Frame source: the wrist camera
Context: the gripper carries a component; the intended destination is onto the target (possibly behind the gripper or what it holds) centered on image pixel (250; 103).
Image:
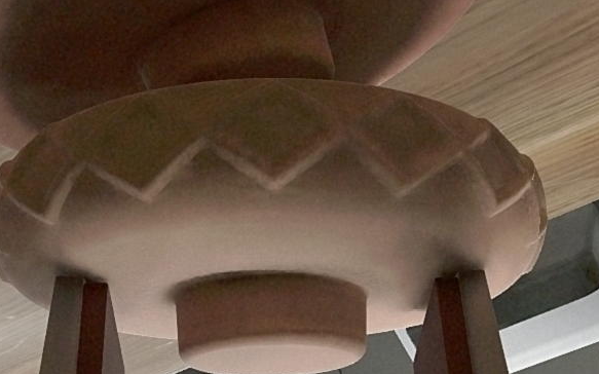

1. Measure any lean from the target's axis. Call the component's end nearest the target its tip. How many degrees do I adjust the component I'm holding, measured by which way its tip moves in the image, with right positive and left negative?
-15°

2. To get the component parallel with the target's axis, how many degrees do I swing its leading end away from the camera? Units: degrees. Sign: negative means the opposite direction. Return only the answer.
-2

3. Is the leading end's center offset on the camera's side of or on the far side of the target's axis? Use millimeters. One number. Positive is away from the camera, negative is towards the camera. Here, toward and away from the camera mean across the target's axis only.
6.9

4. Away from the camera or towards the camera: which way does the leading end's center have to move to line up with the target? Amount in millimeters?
towards, 6.9 mm
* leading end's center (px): (268, 180)
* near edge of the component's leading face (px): (235, 69)
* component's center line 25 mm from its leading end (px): (272, 351)
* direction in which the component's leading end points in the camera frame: [-0.04, -0.97, 0.26]
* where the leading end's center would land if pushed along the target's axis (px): (250, 123)
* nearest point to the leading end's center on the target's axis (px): (268, 162)
